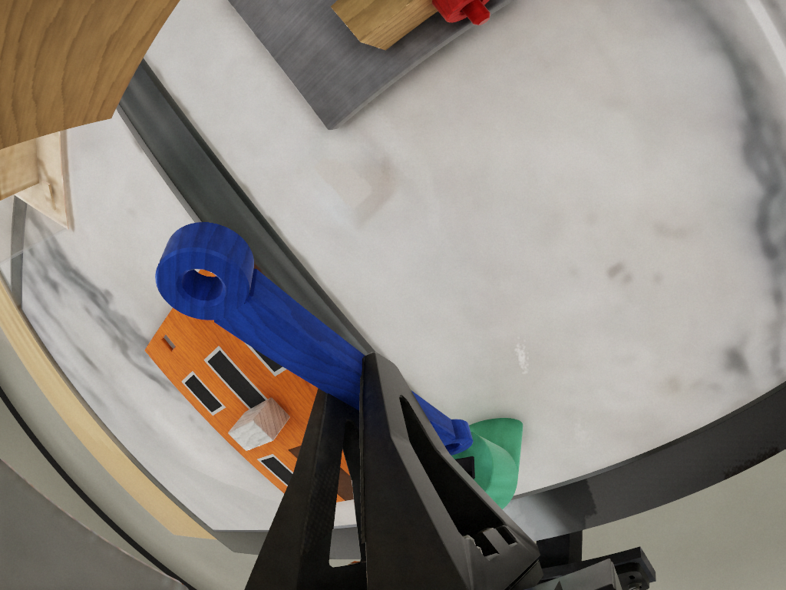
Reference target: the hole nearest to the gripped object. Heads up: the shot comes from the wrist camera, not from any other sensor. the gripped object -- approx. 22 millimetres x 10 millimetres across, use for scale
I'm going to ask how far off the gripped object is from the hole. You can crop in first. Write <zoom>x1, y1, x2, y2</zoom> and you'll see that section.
<zoom>430, 400, 560, 530</zoom>
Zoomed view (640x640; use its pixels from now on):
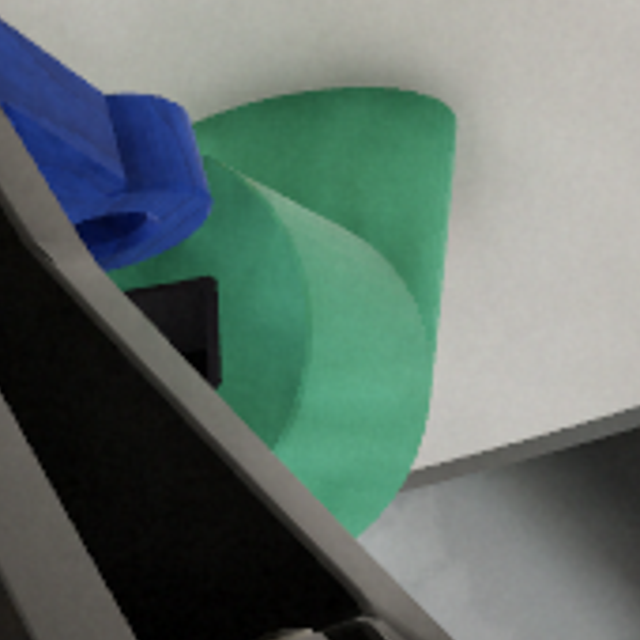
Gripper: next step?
Tilt the gripped object's tail end 2 degrees down in the image and 5 degrees away from the camera, pivoting on its leading end. Twist it 12 degrees clockwise, as seen from its tail end. Shift the gripped object 13.5 mm down in the image and 2.5 mm away from the camera. Then guide it straight in.
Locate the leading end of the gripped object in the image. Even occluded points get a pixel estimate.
(132, 216)
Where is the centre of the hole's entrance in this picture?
(107, 349)
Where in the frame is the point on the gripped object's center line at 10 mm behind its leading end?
(92, 192)
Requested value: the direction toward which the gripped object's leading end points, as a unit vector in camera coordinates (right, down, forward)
[0.51, 0.54, 0.67]
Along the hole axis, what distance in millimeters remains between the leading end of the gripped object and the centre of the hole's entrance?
9.9 mm
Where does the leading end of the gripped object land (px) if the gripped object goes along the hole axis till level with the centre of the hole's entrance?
(177, 236)
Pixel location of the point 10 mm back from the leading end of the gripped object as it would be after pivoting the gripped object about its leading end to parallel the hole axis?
(82, 193)
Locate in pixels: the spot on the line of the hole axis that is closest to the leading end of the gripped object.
(59, 333)
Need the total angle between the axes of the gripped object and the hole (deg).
5
